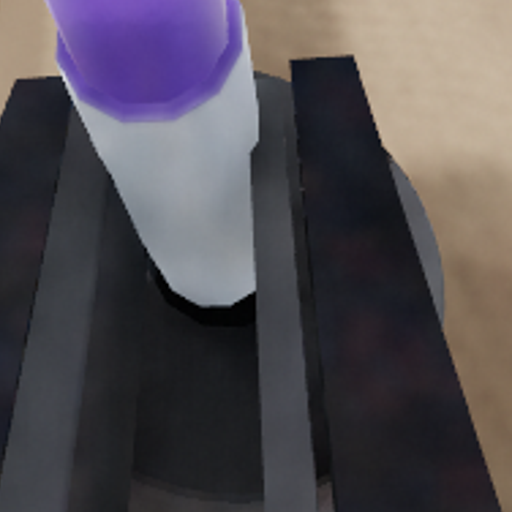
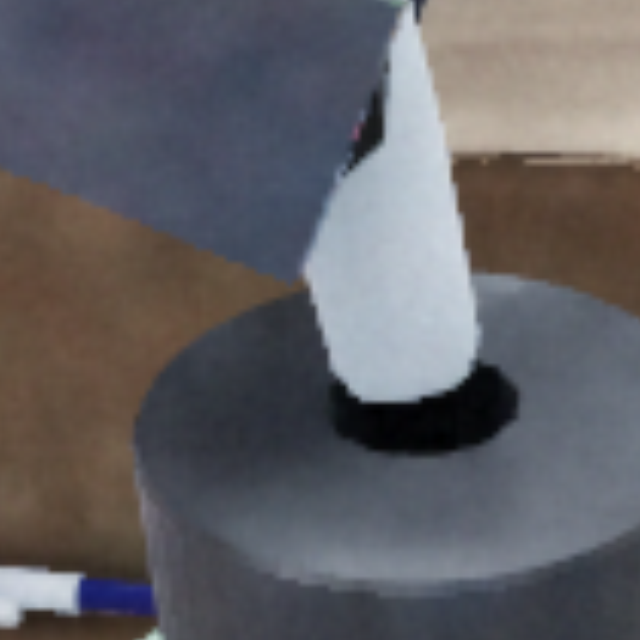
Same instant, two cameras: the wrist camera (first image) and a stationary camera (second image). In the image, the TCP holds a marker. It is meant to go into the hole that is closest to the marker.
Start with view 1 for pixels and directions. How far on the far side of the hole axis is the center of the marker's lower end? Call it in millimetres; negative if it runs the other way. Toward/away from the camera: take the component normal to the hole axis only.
-0.7
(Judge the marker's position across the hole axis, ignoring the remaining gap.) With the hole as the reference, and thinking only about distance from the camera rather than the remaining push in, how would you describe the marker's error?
Closer to the camera than the target
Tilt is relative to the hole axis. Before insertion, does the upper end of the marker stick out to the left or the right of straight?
left
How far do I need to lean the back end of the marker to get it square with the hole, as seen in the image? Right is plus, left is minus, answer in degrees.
8°
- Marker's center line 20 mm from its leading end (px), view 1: (189, 165)
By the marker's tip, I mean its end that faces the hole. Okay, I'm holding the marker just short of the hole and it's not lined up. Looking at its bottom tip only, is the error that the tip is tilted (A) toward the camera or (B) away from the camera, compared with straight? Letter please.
B
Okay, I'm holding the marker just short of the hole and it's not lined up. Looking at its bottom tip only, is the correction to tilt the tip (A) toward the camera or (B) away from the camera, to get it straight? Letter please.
A
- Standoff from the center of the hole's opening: 1.1 mm
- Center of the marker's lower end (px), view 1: (215, 252)
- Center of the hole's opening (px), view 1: (221, 252)
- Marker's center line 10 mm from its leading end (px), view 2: (375, 214)
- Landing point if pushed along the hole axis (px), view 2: (412, 395)
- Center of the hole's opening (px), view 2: (421, 401)
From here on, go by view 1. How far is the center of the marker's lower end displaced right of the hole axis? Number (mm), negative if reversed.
-0.4
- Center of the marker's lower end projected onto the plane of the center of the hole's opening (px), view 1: (214, 259)
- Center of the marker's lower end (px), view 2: (412, 379)
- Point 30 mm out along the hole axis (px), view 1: (272, 23)
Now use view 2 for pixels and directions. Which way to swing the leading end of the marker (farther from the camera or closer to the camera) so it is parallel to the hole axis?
Farther
